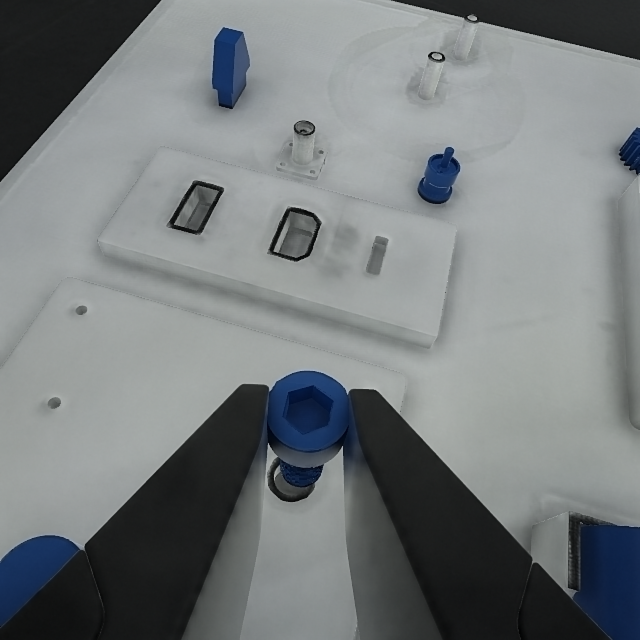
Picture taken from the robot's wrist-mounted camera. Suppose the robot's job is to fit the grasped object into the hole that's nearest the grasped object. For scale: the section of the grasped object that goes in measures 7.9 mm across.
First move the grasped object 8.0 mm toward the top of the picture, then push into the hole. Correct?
Yes. It's already straight, so go ahead.
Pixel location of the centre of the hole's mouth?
[291, 477]
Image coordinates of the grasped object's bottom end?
[301, 466]
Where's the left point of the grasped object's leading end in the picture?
[279, 466]
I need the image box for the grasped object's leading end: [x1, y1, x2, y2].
[280, 445, 322, 488]
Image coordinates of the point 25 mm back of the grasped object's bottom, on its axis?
[307, 416]
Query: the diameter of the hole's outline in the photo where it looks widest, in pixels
36 px
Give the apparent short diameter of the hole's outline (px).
35 px
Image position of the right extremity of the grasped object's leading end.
[322, 466]
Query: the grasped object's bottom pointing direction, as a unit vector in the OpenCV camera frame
[-0.07, 0.54, 0.84]
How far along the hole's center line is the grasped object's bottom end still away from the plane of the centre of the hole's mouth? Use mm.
Can't tell exactly from nearly end-on: roughly 31 to 46 mm. A side view would settle it.
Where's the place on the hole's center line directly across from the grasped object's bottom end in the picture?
[299, 425]
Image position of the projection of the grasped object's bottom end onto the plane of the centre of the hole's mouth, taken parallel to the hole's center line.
[292, 509]
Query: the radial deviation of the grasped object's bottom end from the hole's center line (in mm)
8.0 mm
